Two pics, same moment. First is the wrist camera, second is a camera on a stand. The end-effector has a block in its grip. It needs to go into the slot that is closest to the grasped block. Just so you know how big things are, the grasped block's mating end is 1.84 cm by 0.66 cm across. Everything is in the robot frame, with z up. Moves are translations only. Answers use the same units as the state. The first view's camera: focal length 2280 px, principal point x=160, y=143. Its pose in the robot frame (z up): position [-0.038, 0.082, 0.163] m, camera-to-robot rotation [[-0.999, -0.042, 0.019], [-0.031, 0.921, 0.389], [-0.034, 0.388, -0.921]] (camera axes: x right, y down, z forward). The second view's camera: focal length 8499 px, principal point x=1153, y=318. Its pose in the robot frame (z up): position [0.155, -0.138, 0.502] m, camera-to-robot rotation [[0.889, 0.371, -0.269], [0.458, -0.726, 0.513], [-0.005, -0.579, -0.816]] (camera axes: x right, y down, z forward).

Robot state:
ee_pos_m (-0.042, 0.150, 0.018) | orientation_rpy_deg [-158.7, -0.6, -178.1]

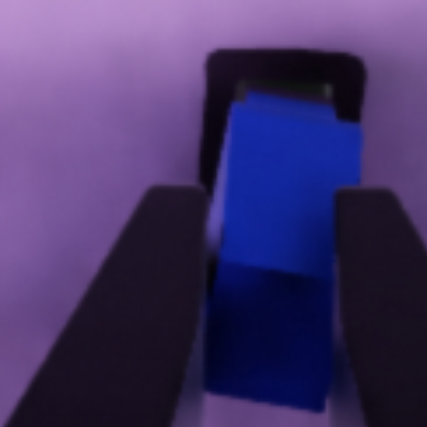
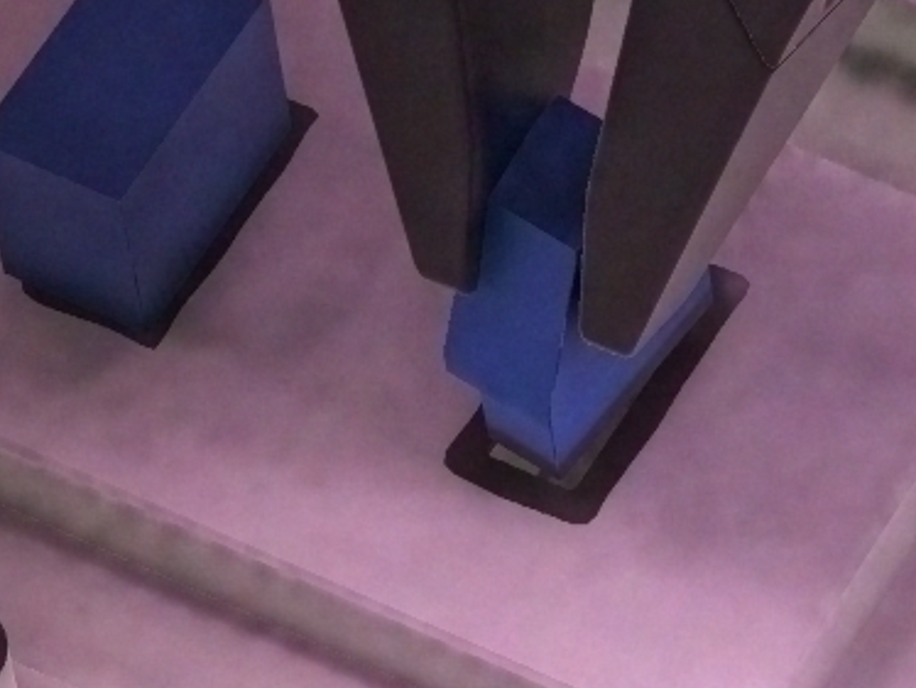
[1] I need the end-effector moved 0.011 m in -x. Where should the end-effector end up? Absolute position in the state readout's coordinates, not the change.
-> (-0.053, 0.150, 0.018)
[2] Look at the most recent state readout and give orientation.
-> [-158.7, -0.6, -178.1]
